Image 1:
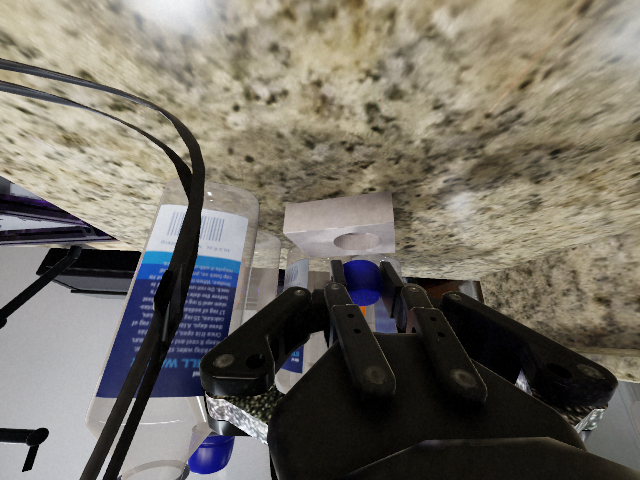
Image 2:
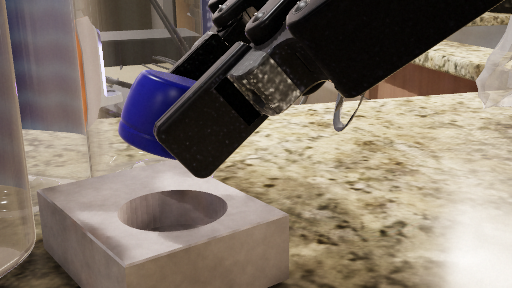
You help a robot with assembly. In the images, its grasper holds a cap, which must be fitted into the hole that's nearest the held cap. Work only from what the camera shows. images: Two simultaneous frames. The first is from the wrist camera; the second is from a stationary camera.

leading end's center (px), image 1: [358, 270]
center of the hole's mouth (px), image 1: [357, 242]
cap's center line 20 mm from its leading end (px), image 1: [360, 295]
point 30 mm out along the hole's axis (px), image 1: [358, 281]
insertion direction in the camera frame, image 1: [0.04, -0.92, 0.38]
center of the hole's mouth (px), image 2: [173, 208]
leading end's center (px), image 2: [163, 147]
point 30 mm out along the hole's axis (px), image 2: [167, 121]
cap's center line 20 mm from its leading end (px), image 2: [180, 87]
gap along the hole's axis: 21.8 mm
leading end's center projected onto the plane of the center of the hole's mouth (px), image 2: [167, 210]
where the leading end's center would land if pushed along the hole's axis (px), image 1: [357, 243]

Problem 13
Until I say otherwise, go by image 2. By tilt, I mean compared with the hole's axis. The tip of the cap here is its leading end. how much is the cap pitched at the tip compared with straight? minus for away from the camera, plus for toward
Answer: +3°

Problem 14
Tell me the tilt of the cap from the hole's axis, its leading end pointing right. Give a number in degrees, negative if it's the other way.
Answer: -18

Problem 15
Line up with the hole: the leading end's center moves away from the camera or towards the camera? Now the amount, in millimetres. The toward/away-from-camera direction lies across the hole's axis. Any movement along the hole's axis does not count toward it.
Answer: away, 0.7 mm

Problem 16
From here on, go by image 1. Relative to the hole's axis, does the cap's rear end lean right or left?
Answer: right
